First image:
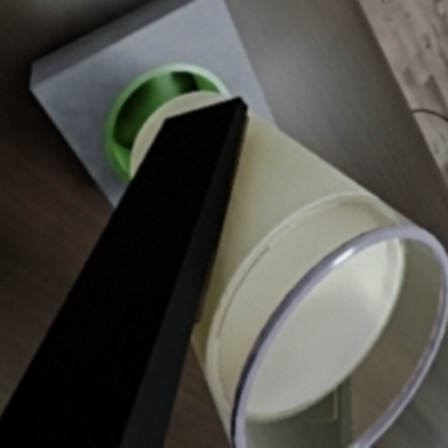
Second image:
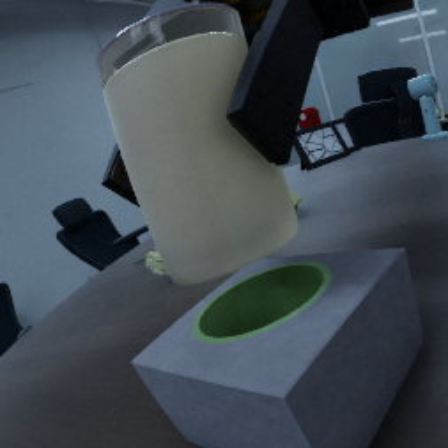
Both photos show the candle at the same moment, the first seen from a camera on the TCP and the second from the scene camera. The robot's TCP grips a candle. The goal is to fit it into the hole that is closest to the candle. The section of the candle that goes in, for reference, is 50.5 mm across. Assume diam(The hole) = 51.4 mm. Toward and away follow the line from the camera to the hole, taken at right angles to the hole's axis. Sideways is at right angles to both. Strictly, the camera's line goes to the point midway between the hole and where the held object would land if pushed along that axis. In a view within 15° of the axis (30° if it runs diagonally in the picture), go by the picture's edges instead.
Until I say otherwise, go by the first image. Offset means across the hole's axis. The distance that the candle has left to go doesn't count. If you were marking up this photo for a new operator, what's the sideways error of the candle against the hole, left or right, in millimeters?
Right, 1.5 mm

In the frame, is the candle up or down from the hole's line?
It's down from the line in the frame.

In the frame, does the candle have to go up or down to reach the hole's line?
It has to go up in the frame.

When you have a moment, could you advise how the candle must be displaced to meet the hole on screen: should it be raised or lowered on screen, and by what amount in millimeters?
Raised, 1.9 mm
